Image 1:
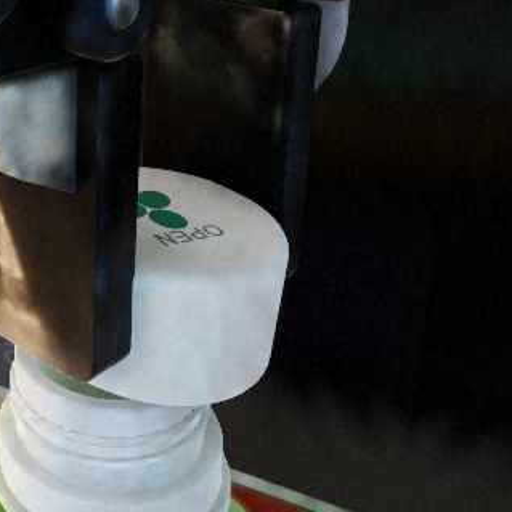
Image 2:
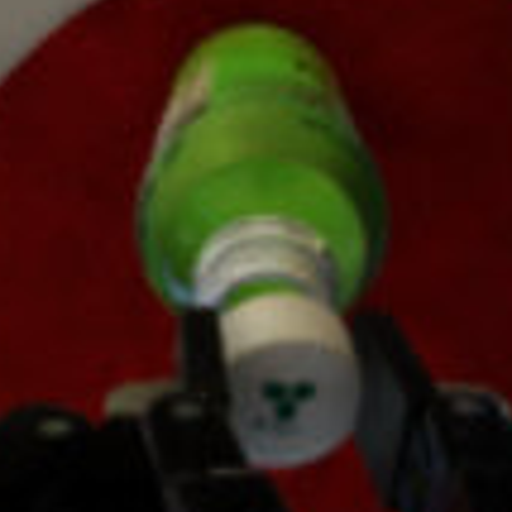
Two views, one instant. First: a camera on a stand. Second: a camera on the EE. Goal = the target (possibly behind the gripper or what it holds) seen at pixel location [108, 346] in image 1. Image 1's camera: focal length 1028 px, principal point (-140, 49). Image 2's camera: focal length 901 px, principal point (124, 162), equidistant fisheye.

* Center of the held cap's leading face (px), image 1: (145, 334)
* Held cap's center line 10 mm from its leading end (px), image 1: (155, 267)
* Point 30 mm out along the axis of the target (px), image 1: (108, 144)
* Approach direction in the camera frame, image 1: [0.08, 0.93, 0.35]
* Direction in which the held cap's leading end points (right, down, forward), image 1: [-0.03, 0.94, 0.34]
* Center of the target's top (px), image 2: (267, 327)
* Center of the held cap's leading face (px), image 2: (275, 356)
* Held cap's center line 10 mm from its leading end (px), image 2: (281, 384)
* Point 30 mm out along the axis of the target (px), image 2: (271, 407)
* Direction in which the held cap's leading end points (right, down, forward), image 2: [0.02, -0.34, 0.94]
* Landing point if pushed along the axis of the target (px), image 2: (274, 348)
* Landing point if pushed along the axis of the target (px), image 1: (145, 356)

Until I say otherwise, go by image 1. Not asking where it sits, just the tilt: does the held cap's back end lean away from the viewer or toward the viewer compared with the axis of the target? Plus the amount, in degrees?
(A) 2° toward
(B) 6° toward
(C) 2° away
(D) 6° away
C

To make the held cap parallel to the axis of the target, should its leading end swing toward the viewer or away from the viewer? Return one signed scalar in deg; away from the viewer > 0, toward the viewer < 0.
2

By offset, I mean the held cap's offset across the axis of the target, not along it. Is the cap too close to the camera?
Yes.

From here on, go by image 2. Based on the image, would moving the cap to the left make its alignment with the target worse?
No

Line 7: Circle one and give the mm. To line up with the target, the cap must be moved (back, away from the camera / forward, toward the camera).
Forward, toward the camera, 4.8 mm
